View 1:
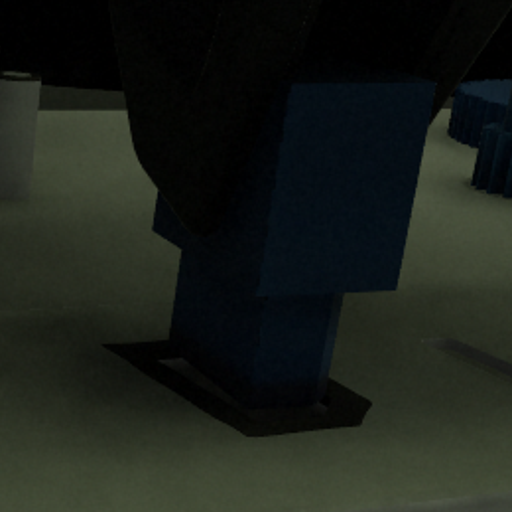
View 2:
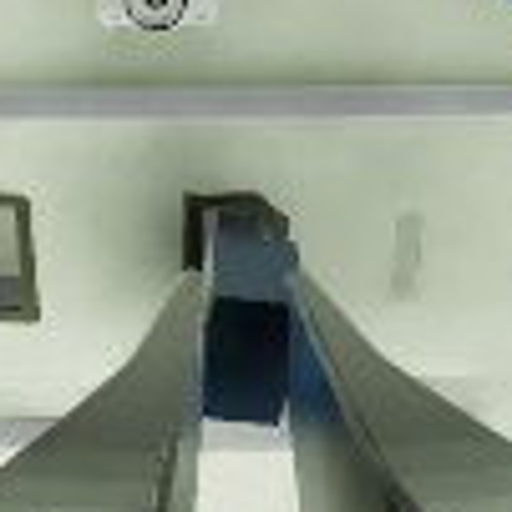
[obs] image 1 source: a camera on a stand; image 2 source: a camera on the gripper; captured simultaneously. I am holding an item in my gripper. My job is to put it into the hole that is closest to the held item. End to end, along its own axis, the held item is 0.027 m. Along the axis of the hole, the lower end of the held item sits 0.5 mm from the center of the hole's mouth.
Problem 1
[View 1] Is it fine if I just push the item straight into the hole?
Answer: Yes. It's lined up and straight, so slide it straight in.
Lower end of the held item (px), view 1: (247, 374)
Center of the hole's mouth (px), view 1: (246, 380)
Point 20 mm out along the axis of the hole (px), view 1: (281, 152)
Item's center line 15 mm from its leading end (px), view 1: (273, 205)
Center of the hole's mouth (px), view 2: (235, 259)
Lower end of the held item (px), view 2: (237, 259)
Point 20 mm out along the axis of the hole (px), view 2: (242, 333)
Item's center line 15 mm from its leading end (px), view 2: (241, 314)
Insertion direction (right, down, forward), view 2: [-0.01, -0.32, 0.95]
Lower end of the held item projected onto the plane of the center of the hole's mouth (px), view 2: (237, 258)
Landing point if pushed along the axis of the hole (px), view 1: (247, 379)

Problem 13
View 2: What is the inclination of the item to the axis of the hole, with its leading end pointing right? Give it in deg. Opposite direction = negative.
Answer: 0.6
